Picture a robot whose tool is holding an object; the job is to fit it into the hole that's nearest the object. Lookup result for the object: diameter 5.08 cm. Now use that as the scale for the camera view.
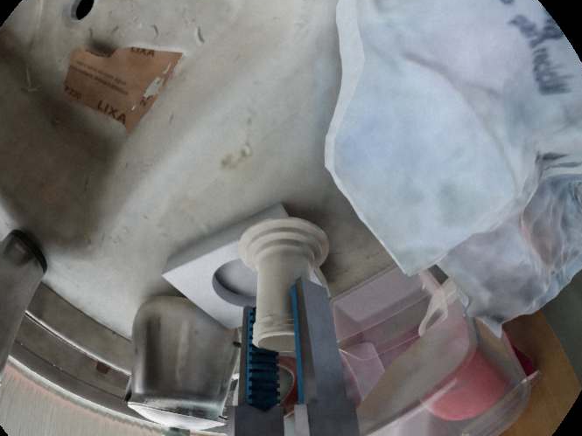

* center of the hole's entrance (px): [251, 285]
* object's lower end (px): [283, 250]
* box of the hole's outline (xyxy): [211, 257, 290, 307]
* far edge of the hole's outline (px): [253, 307]
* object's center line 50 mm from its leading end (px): [285, 335]
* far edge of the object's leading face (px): [282, 276]
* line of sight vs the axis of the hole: 51 degrees
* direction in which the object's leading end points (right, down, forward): [-0.01, -0.69, 0.73]
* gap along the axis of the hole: 7.5 mm
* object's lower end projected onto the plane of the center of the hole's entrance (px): [282, 241]
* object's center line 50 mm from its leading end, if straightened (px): [293, 329]
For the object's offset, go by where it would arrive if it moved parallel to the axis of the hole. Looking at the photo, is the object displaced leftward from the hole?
No
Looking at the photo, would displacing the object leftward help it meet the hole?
Yes
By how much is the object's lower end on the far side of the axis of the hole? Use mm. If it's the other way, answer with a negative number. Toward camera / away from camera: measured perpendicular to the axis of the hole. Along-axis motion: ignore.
-39.1
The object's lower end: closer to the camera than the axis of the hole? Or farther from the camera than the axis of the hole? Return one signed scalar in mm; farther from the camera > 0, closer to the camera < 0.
-39.1
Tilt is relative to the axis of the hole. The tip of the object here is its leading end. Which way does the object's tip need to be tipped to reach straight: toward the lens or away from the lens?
Away from the lens, by 7°.
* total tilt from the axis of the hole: 8 degrees
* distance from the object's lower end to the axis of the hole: 44.4 mm
